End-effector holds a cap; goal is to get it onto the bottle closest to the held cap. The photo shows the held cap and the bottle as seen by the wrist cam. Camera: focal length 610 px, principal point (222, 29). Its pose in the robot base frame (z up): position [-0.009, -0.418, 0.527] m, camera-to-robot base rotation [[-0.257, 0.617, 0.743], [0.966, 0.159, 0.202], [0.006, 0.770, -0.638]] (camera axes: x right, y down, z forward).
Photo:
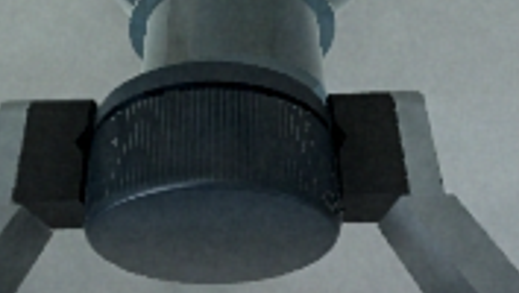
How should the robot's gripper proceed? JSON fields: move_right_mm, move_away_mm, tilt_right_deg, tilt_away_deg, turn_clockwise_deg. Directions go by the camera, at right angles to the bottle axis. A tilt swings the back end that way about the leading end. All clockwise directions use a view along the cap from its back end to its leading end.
{"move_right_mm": 3.5, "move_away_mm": 0.4, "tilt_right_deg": 0, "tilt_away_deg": 1, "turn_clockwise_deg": 0}
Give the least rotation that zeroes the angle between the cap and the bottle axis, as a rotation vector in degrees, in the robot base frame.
[0, 1, 0]
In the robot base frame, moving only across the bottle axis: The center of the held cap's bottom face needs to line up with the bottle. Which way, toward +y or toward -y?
+y
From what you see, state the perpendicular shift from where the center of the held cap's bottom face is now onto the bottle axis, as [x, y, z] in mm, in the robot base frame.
[-0.5, 3.5, 0.0]
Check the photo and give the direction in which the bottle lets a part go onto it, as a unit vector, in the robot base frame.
[0.00, 0.00, -1.00]
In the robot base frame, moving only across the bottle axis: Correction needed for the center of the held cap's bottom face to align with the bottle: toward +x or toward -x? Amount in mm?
-x, 1 mm
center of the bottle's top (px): (233, 110)
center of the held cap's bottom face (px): (213, 132)
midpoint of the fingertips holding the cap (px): (212, 101)
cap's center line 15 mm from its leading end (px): (212, 218)
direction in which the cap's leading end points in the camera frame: [-0.01, -0.76, 0.65]
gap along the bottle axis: 4 mm
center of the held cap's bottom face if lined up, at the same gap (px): (233, 133)
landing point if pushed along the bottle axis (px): (213, 109)
